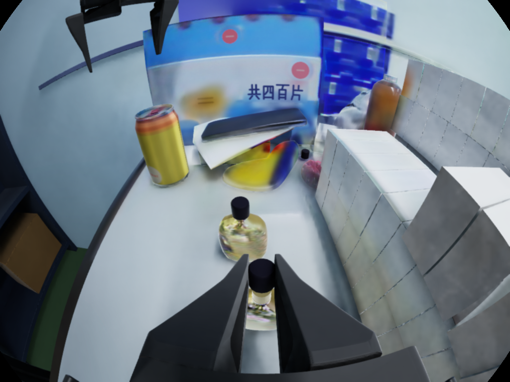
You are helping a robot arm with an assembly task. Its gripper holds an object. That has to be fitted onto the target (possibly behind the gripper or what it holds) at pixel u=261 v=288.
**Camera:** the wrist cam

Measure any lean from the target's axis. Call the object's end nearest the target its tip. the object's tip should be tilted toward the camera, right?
no

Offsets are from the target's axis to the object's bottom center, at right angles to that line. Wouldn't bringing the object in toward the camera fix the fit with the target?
Yes
